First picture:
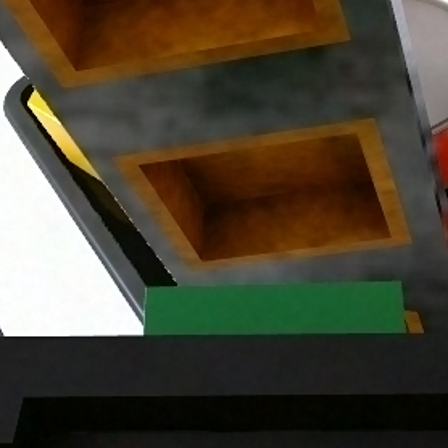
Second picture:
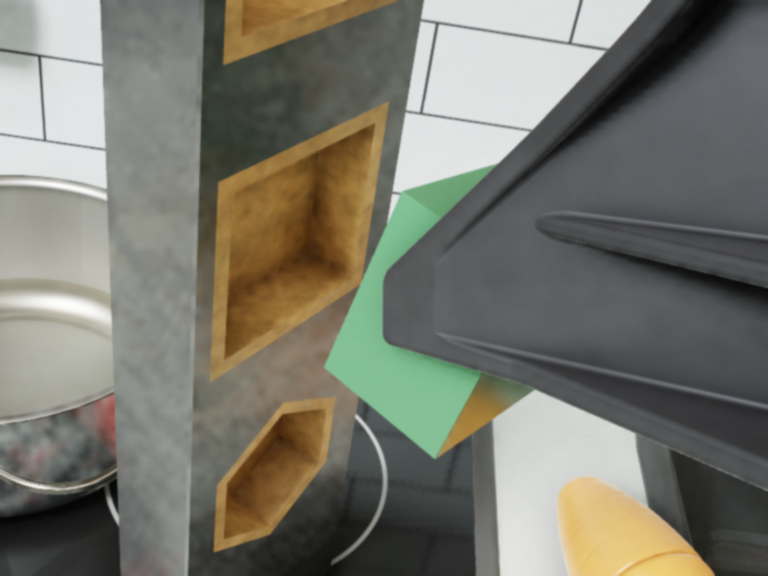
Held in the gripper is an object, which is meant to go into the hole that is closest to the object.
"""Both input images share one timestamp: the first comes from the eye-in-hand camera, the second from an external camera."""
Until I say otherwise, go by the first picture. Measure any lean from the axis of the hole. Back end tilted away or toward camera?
away

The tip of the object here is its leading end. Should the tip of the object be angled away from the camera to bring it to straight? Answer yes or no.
yes

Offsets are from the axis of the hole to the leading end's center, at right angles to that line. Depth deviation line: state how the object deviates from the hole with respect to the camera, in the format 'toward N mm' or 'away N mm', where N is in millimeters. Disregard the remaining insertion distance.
toward 9.3 mm

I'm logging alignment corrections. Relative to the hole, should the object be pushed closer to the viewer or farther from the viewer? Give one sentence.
It should be pushed farther from the viewer.

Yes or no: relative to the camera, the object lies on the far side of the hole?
No
